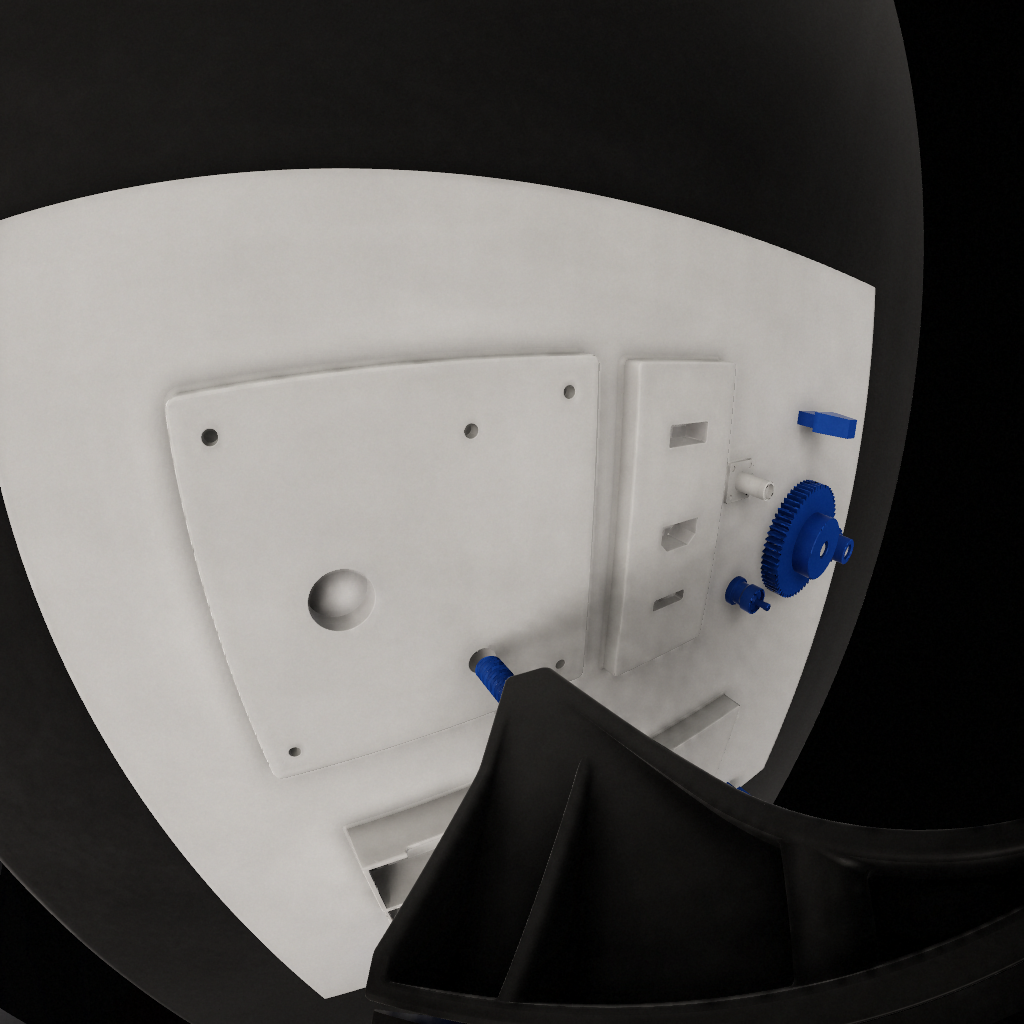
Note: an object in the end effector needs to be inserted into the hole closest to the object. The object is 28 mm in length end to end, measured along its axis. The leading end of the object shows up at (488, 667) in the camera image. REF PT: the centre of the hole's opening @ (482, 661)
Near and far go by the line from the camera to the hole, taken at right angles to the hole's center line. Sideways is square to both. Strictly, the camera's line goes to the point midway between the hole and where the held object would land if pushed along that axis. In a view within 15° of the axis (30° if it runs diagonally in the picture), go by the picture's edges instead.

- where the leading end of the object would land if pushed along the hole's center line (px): (474, 651)
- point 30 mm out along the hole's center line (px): (534, 721)
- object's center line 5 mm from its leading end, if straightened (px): (496, 676)
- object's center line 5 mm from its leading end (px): (495, 675)
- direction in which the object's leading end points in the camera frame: [-0.43, -0.22, 0.87]
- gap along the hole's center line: 8.8 mm
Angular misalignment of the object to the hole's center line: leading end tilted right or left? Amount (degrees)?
0 deg
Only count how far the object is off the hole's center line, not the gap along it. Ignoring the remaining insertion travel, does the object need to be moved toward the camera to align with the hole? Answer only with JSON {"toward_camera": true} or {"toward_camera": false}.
{"toward_camera": false}
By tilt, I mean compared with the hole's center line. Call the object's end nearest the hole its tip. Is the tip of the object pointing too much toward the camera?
No
